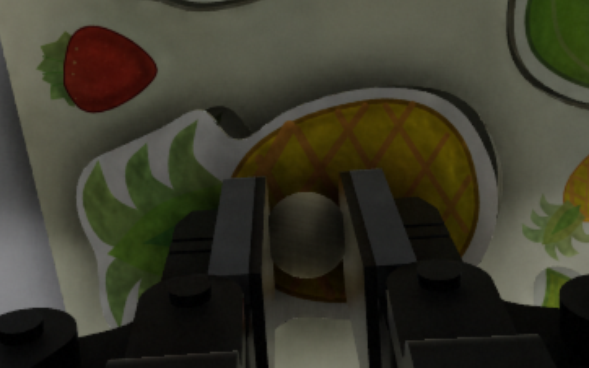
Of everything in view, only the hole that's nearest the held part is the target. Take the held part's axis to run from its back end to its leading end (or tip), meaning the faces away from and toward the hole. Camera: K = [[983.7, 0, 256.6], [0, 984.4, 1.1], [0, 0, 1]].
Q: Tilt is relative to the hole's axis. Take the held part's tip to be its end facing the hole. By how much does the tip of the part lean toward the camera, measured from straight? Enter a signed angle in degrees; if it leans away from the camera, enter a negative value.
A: -16°
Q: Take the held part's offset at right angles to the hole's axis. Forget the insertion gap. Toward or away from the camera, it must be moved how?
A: Away from the camera
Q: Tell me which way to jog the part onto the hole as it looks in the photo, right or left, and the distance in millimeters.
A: Right, 2.8 millimeters
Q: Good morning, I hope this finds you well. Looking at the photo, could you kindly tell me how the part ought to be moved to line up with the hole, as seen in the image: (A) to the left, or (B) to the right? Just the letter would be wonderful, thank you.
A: B
